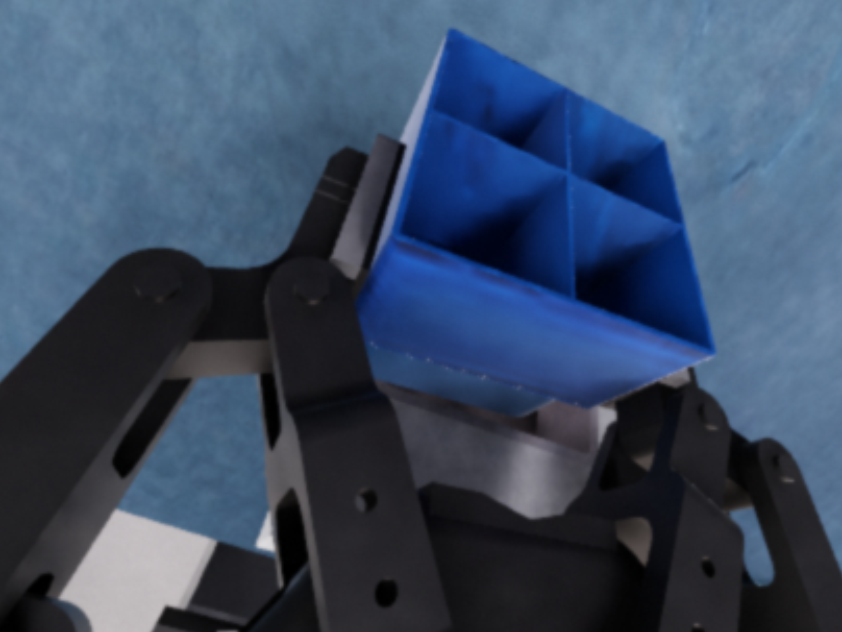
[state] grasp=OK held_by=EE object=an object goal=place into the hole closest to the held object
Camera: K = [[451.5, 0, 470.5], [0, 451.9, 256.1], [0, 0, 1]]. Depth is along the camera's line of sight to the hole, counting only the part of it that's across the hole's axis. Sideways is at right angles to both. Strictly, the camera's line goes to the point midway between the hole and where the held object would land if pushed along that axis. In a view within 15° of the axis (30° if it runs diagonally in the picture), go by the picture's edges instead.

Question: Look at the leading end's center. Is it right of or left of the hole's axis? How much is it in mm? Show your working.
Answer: Leading end at [454, 300], hole at [507, 323]
Gap along the axis ≈ 3.3 mm
Pushed straight in, it lands at [450, 305]
Its miss has a component of 52.7 px left
Scale that way ≈ 3.18 px/mm
Offset = 52.7 / 3.18 = 16.6 mm
Final answer: Left, 16.6 mm

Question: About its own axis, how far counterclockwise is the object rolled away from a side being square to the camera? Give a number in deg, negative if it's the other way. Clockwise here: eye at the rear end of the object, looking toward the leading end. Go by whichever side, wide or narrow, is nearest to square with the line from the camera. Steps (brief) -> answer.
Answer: Across its leading end, its midline runs from [358, 268] to [538, 329]
Square to the camera, that would run from [381, 235] to [527, 367]
So it's rolled about 28° counterclockwise
Final answer: 28

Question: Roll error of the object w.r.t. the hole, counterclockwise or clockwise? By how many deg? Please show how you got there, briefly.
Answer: Across its leading end, its midline runs from [358, 268] to [538, 329]
Matched to the hole, that would run from [361, 262] to [538, 335]
So it's rolled about 4° counterclockwise
Final answer: Counterclockwise, 4°
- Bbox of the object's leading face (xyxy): [327, 194, 540, 423]
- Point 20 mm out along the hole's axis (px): [539, 294]
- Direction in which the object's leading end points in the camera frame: [-0.43, 0.52, 0.74]
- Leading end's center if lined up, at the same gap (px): [512, 318]
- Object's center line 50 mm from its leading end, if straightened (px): [541, 199]
